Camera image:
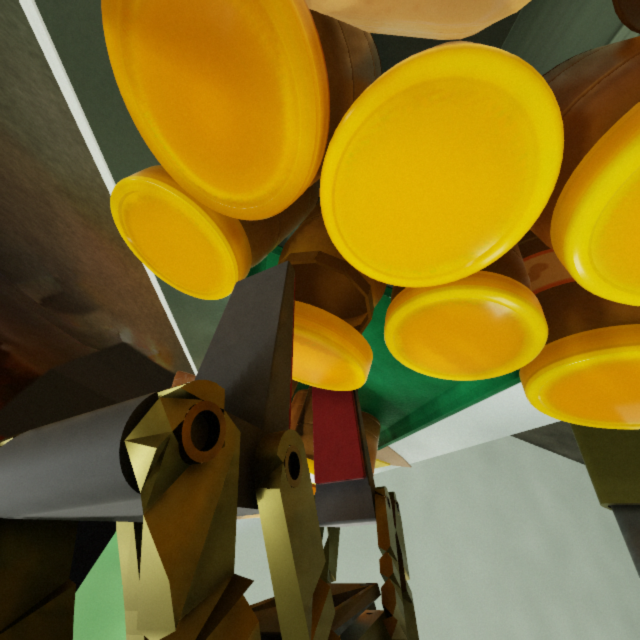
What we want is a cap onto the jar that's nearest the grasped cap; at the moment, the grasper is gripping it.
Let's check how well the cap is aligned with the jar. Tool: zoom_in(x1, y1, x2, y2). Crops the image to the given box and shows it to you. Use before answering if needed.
zoom_in(220, 210, 440, 430)
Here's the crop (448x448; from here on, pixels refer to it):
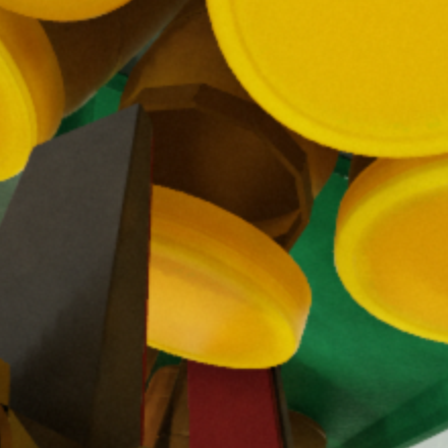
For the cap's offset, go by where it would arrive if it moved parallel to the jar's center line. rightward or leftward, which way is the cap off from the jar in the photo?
rightward
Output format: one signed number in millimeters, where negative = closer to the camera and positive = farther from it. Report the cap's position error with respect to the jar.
6.0
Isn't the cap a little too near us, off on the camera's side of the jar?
No
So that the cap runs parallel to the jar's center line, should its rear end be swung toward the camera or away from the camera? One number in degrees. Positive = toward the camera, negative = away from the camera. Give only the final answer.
+9
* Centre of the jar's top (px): [195, 199]
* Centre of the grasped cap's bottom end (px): [177, 269]
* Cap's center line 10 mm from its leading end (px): [161, 309]
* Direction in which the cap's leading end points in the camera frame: [0.32, -0.79, 0.51]
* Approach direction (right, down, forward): [0.30, -0.71, 0.64]
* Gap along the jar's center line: 15.7 mm
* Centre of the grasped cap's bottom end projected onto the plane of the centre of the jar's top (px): [199, 219]
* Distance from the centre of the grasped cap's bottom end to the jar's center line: 6.6 mm
